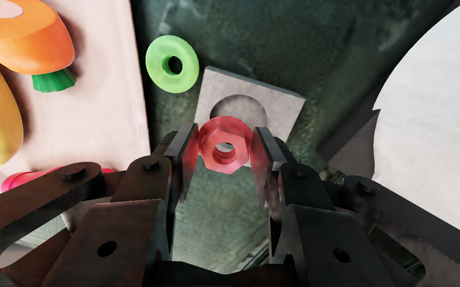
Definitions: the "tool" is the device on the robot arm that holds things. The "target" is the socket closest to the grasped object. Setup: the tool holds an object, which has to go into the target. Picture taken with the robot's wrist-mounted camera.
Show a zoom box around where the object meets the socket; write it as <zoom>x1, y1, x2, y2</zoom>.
<zoom>140, 50, 300, 210</zoom>
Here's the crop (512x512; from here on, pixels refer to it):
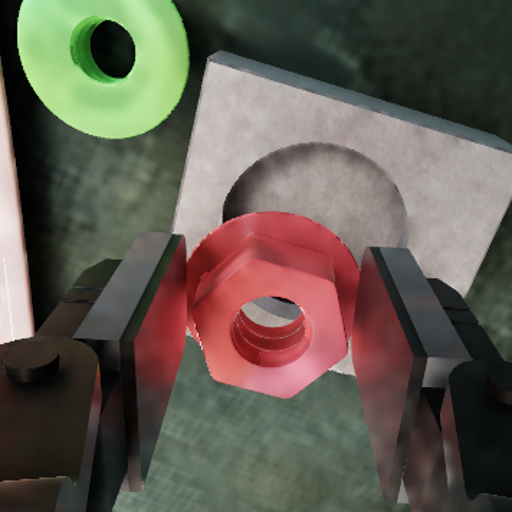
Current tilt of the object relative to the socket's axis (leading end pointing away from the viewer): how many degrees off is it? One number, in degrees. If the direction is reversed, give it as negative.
0.7
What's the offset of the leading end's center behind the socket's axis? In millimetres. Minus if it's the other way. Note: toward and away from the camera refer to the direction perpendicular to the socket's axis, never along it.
4.7
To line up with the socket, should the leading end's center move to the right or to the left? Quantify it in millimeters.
8.3 mm right
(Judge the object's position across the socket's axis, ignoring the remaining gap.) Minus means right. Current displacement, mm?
8.3 mm
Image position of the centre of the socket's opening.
(313,238)
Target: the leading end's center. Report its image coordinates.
(272,298)
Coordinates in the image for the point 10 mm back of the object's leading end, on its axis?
(271,323)
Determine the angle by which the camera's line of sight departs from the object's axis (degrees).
25.5
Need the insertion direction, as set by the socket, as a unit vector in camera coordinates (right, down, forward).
[0.00, -0.44, 0.90]
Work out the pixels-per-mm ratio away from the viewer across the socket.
4.6
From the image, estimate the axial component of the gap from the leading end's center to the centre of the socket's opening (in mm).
17.6
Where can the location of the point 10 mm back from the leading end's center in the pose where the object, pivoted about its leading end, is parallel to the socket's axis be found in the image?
(270,324)
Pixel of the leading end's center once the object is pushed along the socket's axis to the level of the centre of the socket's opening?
(274,261)
